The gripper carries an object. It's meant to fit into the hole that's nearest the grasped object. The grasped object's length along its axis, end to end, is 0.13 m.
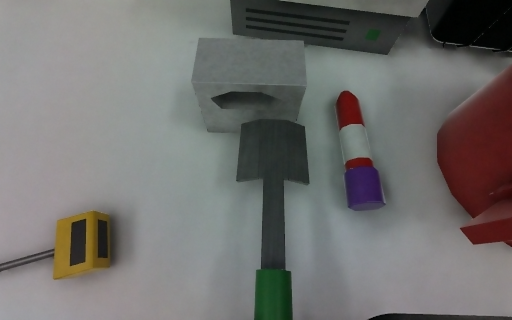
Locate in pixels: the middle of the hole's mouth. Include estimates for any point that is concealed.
(246,101)
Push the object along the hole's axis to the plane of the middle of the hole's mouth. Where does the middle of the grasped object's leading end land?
(272,115)
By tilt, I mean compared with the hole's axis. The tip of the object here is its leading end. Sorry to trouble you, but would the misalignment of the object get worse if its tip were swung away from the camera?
Yes
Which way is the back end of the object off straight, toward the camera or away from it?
Toward the camera, by 7.0°.
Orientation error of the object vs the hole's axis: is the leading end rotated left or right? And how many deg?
0.7 deg right
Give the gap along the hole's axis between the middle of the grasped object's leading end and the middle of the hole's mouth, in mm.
8.2
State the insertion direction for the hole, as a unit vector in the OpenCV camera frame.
[0.03, -0.91, 0.41]
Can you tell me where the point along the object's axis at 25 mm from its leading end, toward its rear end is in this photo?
(272,162)
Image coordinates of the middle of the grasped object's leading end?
(272,126)
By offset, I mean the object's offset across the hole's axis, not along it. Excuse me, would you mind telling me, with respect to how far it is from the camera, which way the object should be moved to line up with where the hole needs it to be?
Nearer the camera
